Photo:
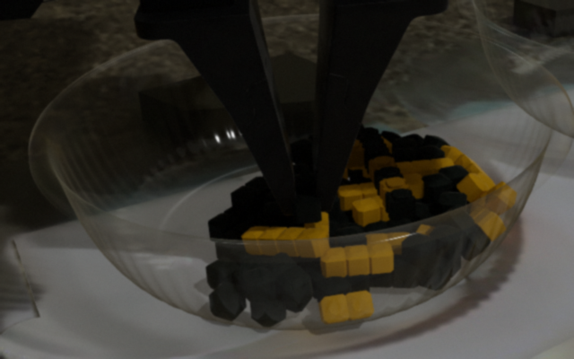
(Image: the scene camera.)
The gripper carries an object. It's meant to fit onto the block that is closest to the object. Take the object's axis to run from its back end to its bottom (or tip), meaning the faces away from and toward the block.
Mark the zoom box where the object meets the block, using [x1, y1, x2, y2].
[250, 170, 350, 270]
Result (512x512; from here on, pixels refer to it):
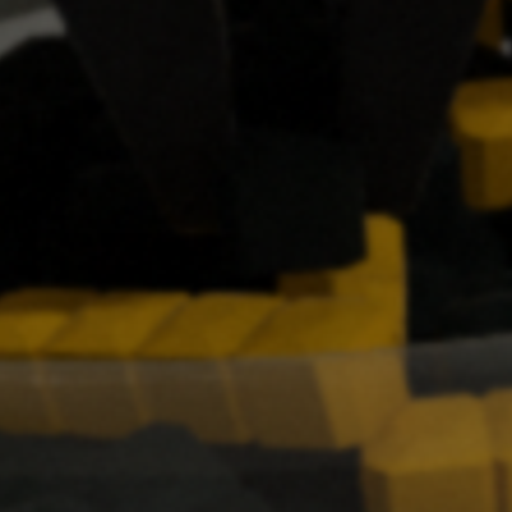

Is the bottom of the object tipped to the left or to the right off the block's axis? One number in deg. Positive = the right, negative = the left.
1

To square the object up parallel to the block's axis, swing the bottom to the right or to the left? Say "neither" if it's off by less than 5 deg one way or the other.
neither

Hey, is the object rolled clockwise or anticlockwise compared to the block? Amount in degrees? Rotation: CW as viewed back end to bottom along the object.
anticlockwise, 3 deg

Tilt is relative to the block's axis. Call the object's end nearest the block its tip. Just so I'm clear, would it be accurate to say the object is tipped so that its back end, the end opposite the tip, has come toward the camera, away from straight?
No

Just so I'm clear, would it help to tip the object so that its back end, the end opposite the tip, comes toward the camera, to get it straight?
Yes

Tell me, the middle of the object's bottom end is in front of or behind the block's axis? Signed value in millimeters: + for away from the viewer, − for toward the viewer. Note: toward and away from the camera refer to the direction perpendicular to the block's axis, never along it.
-2.8

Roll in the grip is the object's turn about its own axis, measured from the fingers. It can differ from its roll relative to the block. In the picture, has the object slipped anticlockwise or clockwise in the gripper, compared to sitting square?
clockwise

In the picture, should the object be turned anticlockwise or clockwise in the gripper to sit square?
anticlockwise

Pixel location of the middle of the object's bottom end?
[293, 193]

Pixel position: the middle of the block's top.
[338, 265]

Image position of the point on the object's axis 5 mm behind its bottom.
[286, 116]

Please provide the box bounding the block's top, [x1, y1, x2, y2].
[274, 202, 401, 330]

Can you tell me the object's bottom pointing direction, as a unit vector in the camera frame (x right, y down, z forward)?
[0.09, 0.92, 0.38]

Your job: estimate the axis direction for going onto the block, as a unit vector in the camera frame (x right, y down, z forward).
[0.07, 0.87, 0.49]

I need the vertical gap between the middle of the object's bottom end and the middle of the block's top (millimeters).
7.0 mm

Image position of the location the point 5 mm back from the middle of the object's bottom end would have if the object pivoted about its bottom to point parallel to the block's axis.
[288, 120]

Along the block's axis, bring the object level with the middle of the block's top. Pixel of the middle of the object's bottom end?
[299, 291]
